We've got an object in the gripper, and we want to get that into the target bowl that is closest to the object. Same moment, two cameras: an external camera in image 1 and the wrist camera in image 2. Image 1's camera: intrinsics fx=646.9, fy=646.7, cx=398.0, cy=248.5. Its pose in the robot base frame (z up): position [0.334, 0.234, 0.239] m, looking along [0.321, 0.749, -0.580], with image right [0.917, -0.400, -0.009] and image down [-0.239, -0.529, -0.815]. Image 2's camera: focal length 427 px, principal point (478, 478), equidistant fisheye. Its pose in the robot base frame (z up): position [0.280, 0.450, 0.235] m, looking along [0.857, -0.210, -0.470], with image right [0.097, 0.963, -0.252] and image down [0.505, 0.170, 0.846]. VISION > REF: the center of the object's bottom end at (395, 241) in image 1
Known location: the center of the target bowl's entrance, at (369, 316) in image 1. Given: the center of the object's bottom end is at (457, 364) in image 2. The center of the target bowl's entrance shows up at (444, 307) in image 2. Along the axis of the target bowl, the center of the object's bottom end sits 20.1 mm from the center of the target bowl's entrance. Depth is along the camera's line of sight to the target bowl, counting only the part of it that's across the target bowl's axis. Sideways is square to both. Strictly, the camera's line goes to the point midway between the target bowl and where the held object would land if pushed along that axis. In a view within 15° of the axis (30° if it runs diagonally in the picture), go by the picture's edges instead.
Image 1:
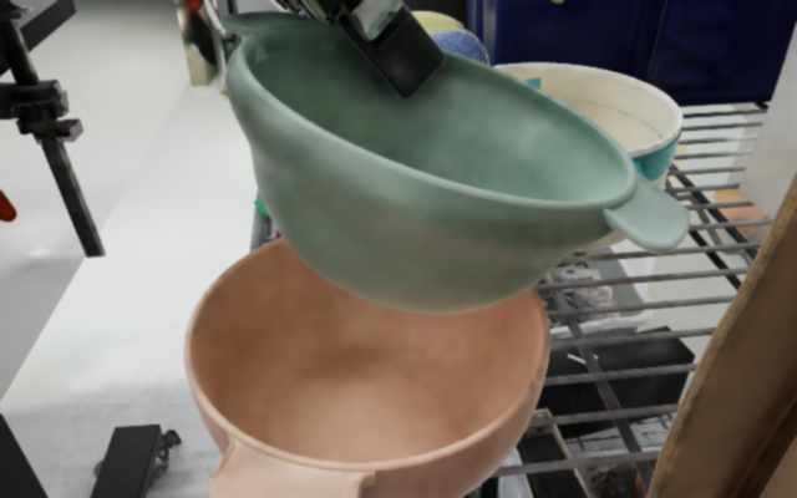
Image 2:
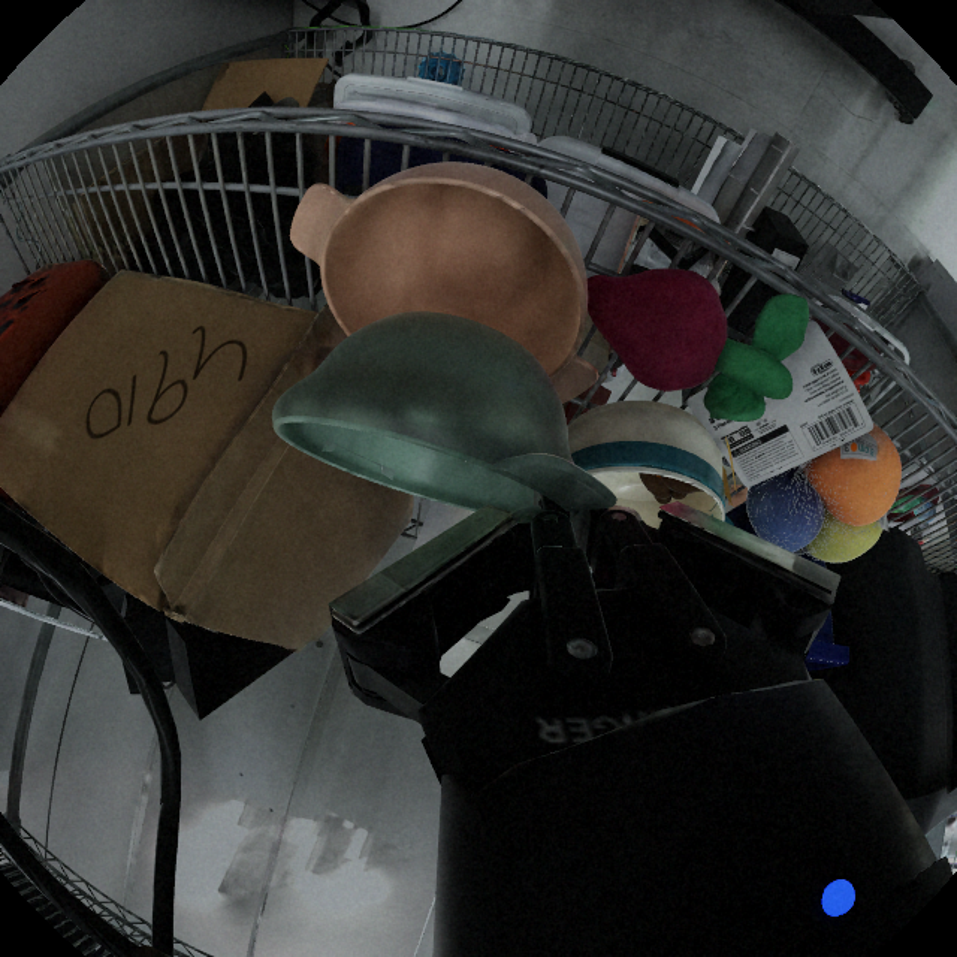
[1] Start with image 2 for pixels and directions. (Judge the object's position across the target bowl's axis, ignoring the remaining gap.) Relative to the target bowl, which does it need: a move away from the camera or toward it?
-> toward
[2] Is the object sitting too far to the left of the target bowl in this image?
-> No
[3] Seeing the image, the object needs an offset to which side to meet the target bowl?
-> The left
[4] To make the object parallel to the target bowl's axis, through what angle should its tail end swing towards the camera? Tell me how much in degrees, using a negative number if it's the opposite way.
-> 17
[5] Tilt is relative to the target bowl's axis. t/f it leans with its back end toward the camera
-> false
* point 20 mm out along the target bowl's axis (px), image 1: (367, 268)
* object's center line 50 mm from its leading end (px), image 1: (443, 101)
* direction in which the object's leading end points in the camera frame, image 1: [-0.29, 0.82, 0.50]
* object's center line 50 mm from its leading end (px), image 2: (420, 478)
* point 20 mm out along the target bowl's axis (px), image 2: (429, 336)
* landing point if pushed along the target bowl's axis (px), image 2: (470, 333)
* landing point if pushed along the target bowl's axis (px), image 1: (395, 288)
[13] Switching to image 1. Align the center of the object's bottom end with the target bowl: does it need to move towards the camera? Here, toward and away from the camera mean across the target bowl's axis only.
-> yes
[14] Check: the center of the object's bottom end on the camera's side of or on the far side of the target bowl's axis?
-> far side
